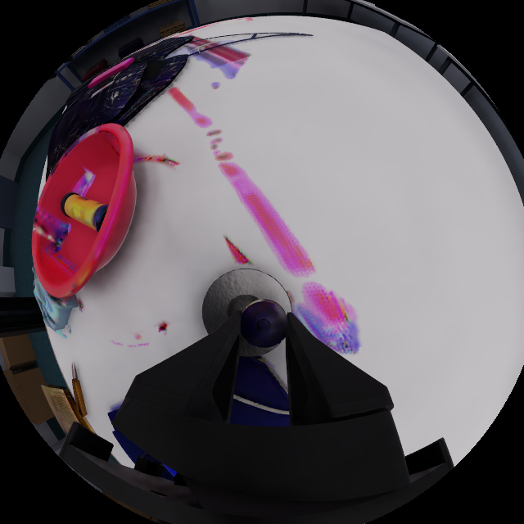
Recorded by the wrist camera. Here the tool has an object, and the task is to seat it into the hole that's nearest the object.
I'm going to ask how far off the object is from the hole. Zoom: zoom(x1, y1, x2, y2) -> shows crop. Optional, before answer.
zoom(180, 250, 330, 400)
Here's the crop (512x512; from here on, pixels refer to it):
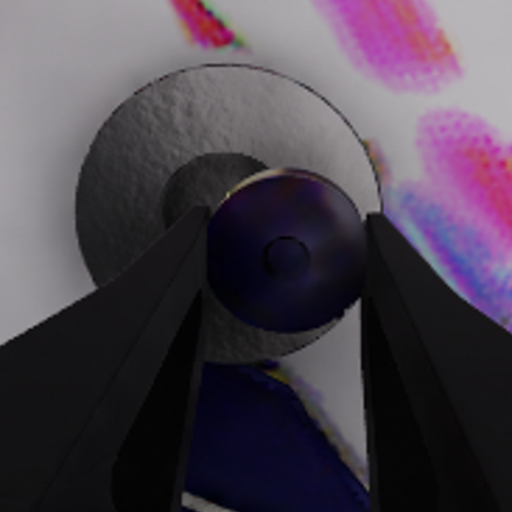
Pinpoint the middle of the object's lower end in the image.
[287, 241]
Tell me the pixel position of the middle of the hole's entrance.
[224, 220]
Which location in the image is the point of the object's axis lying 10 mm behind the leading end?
[286, 257]
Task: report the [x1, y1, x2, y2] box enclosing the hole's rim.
[156, 151, 294, 286]
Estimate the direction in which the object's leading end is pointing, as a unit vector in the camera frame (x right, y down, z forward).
[0.03, 0.04, 1.00]
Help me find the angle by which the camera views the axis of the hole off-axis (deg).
12°
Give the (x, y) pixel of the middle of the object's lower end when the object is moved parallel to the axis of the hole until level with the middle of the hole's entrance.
[288, 226]
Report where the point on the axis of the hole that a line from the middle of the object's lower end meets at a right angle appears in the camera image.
[216, 234]
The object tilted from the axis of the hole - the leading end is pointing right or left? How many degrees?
0°
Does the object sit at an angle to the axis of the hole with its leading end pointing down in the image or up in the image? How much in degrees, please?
Up, 3°
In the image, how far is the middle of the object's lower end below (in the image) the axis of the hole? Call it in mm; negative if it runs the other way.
+1
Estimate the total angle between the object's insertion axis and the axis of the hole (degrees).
3°
